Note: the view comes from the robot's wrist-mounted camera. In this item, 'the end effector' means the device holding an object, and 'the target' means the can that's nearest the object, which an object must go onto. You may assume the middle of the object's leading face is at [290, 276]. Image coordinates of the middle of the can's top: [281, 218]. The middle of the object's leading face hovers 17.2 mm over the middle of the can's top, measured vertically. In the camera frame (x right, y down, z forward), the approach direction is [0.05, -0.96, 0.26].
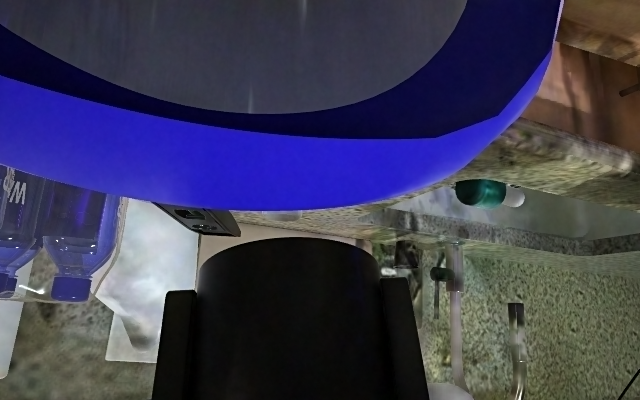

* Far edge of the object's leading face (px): [289, 305]
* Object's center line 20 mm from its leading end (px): [292, 347]
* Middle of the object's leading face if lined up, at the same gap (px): [277, 275]
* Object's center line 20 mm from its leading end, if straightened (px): [285, 349]
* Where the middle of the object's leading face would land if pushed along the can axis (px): [294, 218]
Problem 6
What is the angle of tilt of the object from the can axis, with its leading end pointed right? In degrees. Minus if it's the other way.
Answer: -5
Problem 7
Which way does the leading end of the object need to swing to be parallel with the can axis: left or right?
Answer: Right
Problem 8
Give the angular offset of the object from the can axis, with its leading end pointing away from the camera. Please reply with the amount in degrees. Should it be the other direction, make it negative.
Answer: 16
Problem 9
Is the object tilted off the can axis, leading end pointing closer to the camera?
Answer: No
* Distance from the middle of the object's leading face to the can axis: 3.7 mm
